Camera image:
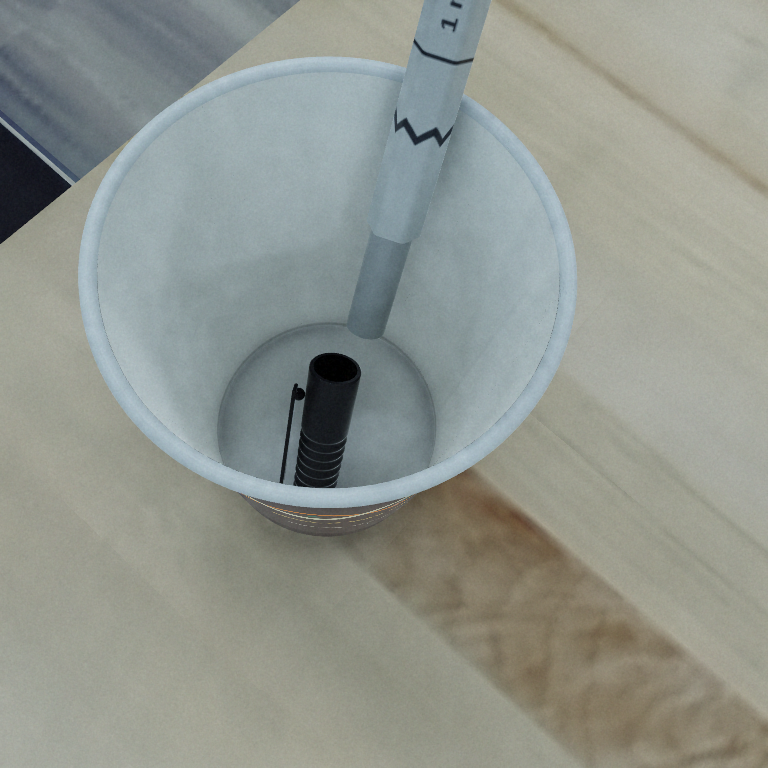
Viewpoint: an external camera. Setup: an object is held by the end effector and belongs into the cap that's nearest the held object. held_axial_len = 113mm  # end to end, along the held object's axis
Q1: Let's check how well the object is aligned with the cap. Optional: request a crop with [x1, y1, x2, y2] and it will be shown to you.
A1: [240, 120, 500, 380]
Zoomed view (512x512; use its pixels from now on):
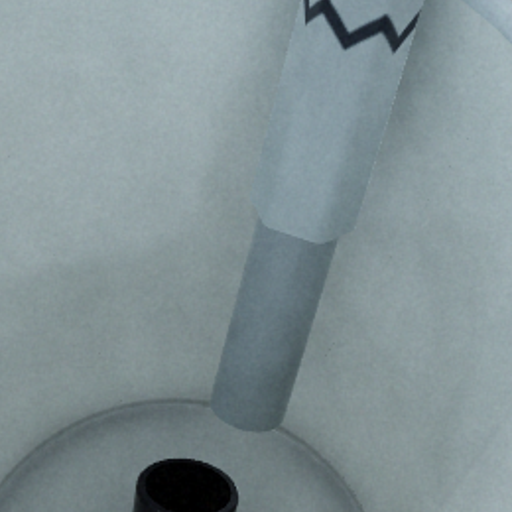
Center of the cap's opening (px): (188, 488)
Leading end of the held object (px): (247, 407)
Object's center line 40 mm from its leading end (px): (333, 101)
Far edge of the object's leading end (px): (251, 384)
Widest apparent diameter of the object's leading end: 77 px
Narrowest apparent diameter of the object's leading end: 46 px
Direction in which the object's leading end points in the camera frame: [-0.23, 0.73, 0.65]
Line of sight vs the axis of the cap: 53°
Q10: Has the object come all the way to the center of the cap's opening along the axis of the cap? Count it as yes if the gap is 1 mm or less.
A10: No
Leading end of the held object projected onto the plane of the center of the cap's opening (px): (232, 484)
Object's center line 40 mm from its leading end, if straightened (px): (310, 86)
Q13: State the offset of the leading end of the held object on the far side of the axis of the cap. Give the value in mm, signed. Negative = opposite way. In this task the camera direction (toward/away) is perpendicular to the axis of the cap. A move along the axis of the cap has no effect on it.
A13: 2.3
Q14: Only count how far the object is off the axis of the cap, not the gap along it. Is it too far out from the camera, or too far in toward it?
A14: Too far out from the camera, 2.3 mm.
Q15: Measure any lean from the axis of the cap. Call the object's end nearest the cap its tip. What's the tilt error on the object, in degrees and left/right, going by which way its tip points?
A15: 4° left
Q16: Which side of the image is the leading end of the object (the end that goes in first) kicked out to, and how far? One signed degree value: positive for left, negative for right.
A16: 4°
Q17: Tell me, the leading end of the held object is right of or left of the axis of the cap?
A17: Right
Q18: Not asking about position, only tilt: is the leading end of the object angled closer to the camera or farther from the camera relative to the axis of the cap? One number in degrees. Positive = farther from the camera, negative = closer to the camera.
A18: 3
